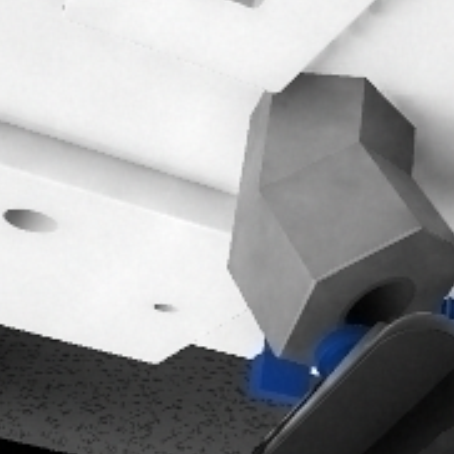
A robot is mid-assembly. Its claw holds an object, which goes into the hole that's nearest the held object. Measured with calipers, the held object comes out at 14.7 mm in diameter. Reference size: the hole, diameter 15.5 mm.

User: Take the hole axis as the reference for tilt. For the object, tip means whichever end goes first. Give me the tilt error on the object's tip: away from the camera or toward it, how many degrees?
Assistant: Away from the camera, 15°
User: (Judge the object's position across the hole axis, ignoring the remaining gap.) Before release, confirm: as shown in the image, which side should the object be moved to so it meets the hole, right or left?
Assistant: Right
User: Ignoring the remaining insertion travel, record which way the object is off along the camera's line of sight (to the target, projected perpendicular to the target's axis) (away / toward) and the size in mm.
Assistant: Toward, 4.7 mm
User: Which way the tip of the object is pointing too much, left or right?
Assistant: It points too much to the right.
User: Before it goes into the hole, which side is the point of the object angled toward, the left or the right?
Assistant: It's angled toward the right.
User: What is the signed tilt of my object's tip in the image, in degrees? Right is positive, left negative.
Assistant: 7°
